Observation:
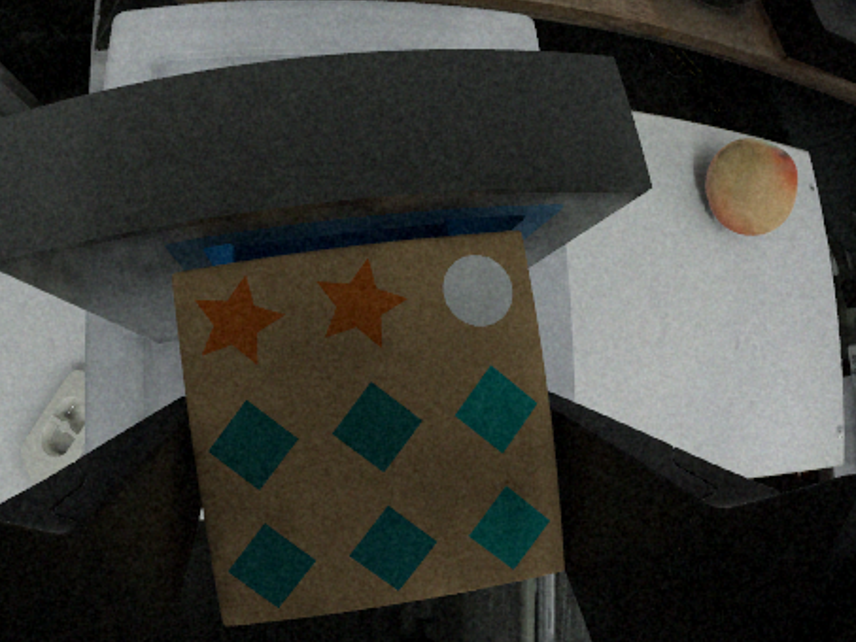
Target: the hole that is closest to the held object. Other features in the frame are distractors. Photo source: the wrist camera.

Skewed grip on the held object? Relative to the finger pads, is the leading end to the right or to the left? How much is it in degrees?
Left, 6 degrees
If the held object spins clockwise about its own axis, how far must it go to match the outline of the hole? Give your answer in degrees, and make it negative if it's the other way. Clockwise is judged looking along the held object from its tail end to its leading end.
0
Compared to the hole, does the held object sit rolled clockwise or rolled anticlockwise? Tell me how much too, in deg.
0 degrees
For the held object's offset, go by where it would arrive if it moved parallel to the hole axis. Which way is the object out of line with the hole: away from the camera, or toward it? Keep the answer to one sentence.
It is out of line toward the camera.
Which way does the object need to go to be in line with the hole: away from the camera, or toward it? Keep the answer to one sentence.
It needs to go away from the camera.
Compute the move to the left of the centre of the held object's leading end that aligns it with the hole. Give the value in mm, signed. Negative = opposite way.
-3.7
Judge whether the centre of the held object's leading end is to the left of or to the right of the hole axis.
Left
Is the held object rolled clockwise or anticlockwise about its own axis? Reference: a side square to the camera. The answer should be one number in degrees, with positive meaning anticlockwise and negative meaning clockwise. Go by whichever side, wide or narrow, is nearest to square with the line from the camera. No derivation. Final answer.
-5
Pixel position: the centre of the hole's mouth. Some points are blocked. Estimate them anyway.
(356, 266)
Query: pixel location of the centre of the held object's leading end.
(341, 281)
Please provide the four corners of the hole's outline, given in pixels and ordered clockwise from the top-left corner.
(200, 248), (530, 214), (453, 282), (239, 307)
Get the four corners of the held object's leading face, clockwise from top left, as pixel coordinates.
(169, 267), (524, 226), (446, 293), (221, 321)
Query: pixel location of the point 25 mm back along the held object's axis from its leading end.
(358, 402)
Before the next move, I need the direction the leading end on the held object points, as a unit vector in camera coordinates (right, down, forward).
[-0.13, -0.99, -0.02]
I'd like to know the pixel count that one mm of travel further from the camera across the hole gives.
1.0
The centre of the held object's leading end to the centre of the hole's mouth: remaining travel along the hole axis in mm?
5.2 mm
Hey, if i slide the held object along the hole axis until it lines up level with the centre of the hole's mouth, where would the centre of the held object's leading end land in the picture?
(338, 256)
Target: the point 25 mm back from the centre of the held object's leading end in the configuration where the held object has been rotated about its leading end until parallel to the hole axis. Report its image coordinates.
(358, 402)
